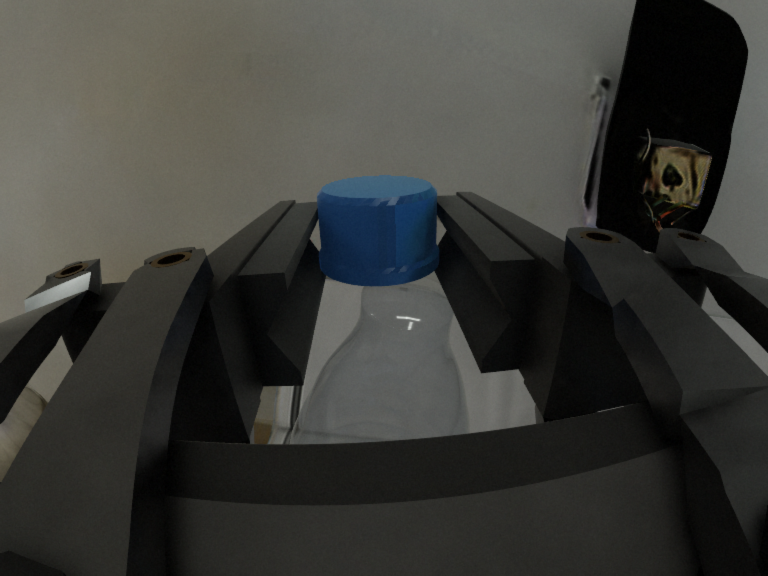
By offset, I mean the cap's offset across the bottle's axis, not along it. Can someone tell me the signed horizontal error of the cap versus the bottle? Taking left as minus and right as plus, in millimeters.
-9.4 mm
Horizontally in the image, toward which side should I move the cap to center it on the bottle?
The right.
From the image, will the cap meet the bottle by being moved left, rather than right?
No
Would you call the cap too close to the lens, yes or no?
No
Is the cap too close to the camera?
No.
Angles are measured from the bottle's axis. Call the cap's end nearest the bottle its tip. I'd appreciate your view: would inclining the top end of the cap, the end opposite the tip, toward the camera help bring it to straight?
Yes
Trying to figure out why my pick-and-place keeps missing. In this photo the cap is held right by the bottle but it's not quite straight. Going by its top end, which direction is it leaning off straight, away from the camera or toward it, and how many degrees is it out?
Away from the camera, 6.0°
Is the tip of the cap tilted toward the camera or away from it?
toward
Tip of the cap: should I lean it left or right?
Left.
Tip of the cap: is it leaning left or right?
Right.
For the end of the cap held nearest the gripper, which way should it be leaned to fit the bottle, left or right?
right
